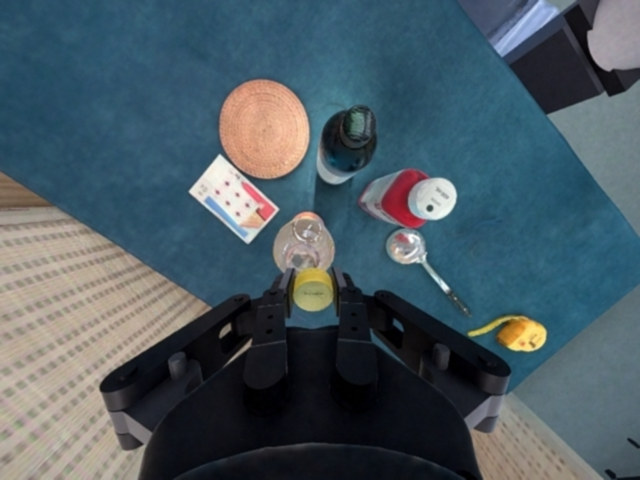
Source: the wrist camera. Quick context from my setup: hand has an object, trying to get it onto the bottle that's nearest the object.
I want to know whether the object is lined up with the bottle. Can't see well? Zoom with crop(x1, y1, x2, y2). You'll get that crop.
crop(250, 230, 350, 330)
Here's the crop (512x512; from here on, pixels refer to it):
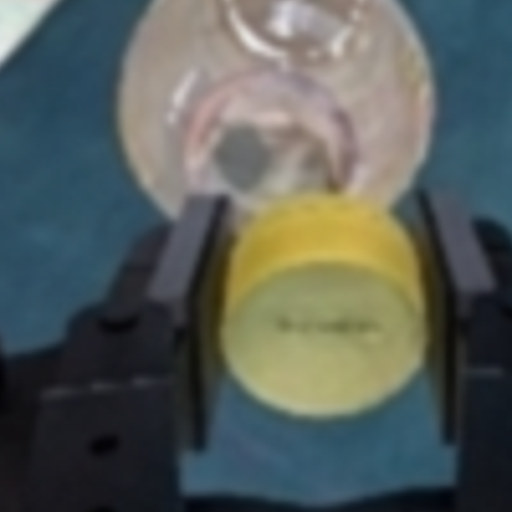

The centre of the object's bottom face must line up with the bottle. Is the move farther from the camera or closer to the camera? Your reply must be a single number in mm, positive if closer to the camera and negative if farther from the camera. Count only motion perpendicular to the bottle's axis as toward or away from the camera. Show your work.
Leading end at (324, 269), bottle at (264, 183)
Gap along the axis ≈ 5.3 mm
Pushed straight on, it lands at (324, 256)
Its miss has a component of 69.2 px farther from the camera
Scale that way ≈ 5.68 px/mm
Offset = 69.2 / 5.68 = 12.2 mm
Answer: 12.2

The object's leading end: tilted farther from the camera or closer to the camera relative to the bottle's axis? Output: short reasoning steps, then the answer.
Leading end at (324, 269)
10 mm back along its center line: (324, 311)
If it were straight, that would be at (324, 297)
The difference has a component of 14.1 px farther from the camera
At about 6.08 px/mm, that's 14.1 / 6.08 = 2.3 mm
Its rear end leans asin(2.3 / 10) = 13° that way, so its leading end points closer to the camera
Answer: Closer
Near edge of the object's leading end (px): (331, 191)
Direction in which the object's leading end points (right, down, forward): [-0.04, -0.43, 0.90]
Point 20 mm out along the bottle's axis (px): (256, 230)
